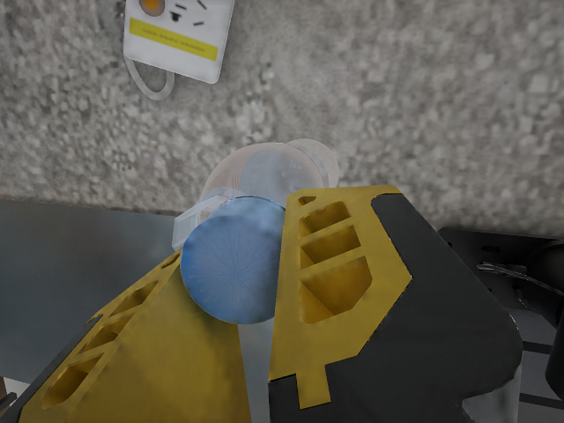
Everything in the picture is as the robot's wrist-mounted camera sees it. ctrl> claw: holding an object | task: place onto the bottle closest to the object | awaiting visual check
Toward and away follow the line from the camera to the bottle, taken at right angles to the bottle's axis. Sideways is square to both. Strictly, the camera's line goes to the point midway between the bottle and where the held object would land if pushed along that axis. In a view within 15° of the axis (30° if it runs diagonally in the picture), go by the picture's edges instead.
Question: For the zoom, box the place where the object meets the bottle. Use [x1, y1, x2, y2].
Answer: [60, 30, 410, 380]
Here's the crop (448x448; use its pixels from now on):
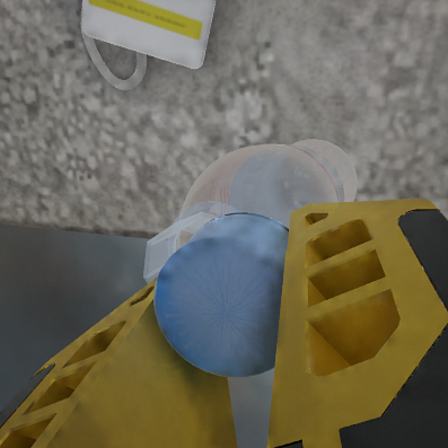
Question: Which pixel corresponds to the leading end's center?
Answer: (248, 275)
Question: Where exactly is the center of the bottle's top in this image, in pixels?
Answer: (187, 272)
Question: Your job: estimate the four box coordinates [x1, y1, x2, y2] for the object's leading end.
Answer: [185, 211, 315, 334]
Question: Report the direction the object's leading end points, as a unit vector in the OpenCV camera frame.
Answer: [0.16, -0.29, 0.94]
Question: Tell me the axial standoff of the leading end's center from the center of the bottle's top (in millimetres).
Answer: 4.1 mm
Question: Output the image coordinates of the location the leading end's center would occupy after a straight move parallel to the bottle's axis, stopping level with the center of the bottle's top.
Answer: (253, 270)
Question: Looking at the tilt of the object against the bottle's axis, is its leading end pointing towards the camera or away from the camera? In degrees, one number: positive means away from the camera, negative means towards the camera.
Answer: 1
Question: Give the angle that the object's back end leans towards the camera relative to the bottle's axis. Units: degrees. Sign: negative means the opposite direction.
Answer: 1
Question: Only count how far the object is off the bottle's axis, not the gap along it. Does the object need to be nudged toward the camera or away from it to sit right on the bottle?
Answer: Away from it
